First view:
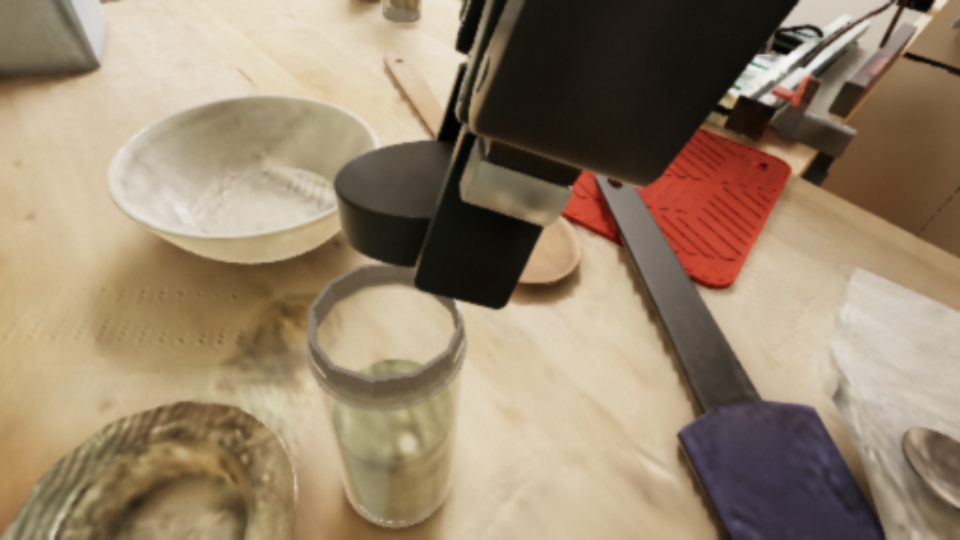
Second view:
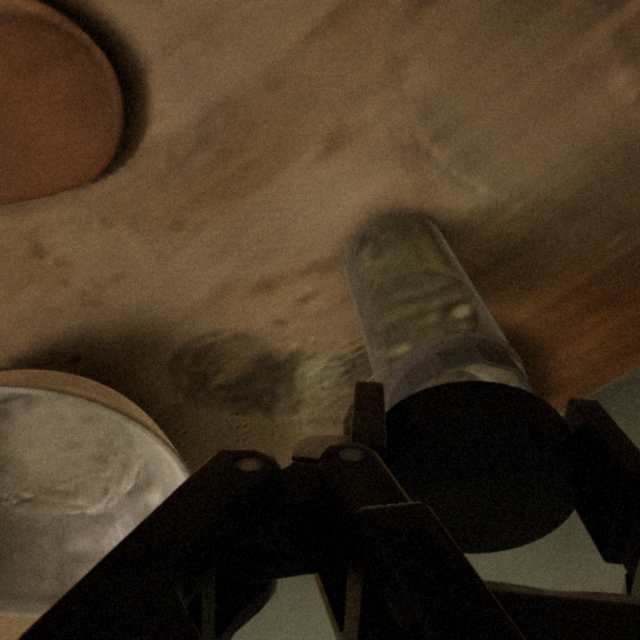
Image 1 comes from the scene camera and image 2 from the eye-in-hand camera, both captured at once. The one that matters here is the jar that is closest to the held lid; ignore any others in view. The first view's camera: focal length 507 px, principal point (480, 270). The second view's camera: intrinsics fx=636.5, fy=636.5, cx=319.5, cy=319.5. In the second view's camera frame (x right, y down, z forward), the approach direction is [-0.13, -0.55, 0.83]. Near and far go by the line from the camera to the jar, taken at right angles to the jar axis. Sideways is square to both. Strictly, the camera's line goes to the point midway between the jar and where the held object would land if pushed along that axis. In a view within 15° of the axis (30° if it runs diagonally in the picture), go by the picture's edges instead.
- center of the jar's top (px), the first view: (386, 314)
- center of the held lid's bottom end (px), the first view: (439, 217)
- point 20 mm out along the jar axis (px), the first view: (382, 265)
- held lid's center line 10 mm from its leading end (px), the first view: (437, 181)
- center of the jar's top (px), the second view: (465, 418)
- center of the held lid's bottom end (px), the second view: (467, 453)
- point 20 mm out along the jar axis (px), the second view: (487, 467)
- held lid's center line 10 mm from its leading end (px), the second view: (471, 485)
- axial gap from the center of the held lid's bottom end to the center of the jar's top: 27.8 mm
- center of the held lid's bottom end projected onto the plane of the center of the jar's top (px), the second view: (437, 384)
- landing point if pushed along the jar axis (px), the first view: (437, 288)
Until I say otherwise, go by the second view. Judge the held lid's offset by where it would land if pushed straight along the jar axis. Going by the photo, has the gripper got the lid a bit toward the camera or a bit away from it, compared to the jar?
A bit toward the camera, 17.4 mm.
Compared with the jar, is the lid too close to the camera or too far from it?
Too close
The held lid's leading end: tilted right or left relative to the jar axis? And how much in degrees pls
right, 13°
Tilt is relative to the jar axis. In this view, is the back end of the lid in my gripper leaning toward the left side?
Yes
